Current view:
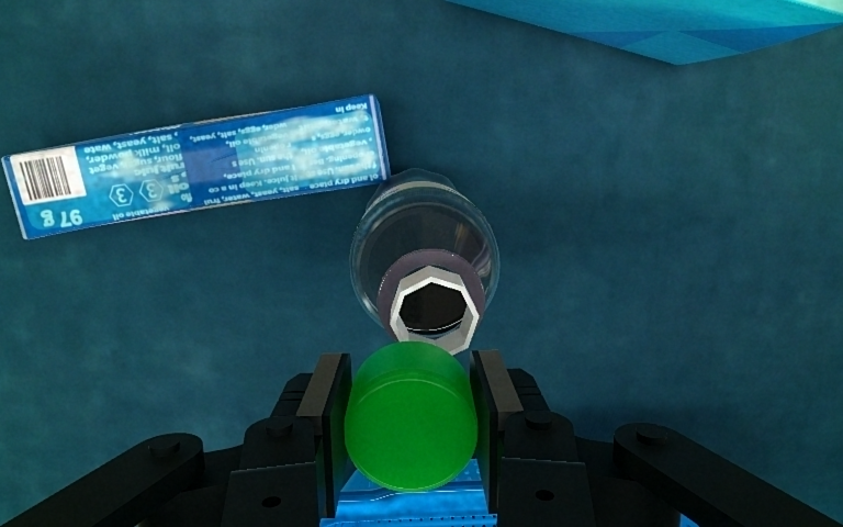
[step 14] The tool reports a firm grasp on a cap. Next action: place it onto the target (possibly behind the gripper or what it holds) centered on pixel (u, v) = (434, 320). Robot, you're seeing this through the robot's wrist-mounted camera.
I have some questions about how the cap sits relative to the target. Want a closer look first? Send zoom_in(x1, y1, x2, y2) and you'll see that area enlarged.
zoom_in(290, 267, 550, 527)
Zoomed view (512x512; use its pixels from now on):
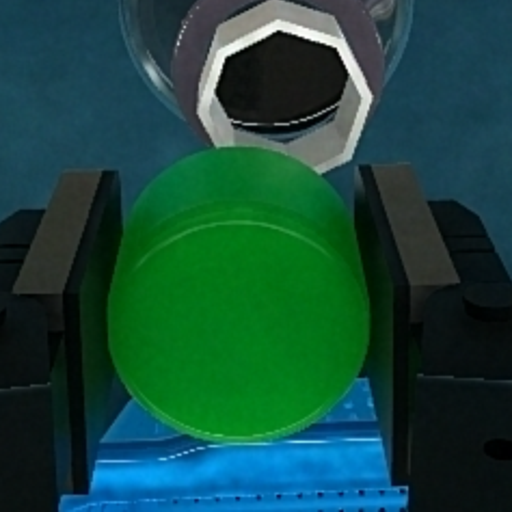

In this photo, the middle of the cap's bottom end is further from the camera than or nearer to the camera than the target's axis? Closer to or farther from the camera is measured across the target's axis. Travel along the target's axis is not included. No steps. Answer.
Further

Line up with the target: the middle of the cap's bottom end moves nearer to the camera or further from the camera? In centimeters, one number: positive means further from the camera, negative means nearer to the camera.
-1.30

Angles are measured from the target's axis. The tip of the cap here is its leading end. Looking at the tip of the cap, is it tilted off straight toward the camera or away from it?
Toward
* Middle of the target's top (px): (285, 105)
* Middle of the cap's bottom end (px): (239, 257)
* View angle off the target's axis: 17°
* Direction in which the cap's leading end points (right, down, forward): [-0.01, -0.24, 0.97]
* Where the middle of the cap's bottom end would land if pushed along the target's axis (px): (237, 196)
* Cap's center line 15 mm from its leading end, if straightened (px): (241, 310)
